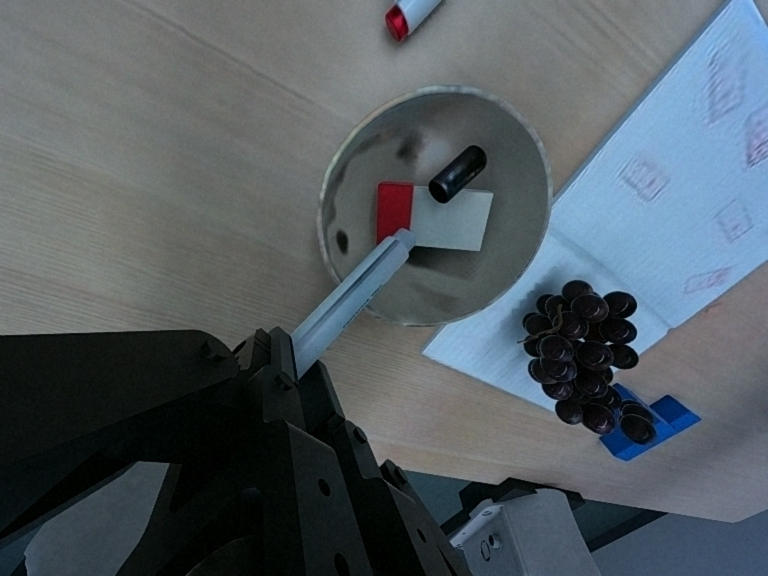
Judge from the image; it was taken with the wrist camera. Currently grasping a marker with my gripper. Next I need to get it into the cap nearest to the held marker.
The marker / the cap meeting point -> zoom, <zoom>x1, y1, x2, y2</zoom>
<zoom>330, 140, 490, 300</zoom>
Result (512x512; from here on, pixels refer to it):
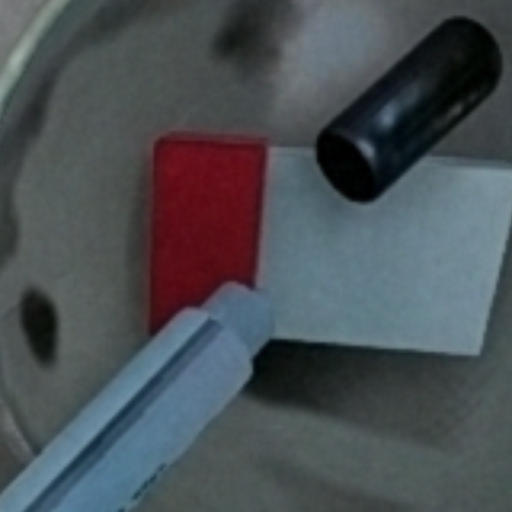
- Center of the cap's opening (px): (344, 169)
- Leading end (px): (266, 290)
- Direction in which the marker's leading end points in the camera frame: [0.63, -0.71, 0.32]
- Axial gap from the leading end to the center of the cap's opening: 25.0 mm
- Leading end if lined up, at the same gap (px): (238, 266)
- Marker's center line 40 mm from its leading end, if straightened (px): (83, 458)
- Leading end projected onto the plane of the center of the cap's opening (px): (372, 192)
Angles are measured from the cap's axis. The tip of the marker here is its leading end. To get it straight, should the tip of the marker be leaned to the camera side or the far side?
Lean it 12° to the camera side.
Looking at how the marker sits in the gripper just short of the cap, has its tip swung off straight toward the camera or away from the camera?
Its tip has swung 12° away from the camera.
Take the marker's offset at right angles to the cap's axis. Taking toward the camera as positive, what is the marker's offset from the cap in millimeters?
2.1 mm
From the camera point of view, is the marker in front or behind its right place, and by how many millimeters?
In front, 2.1 mm
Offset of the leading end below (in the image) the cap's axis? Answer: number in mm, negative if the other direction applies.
5.9
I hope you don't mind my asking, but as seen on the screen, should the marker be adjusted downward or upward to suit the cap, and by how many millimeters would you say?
Upward, 5.9 mm
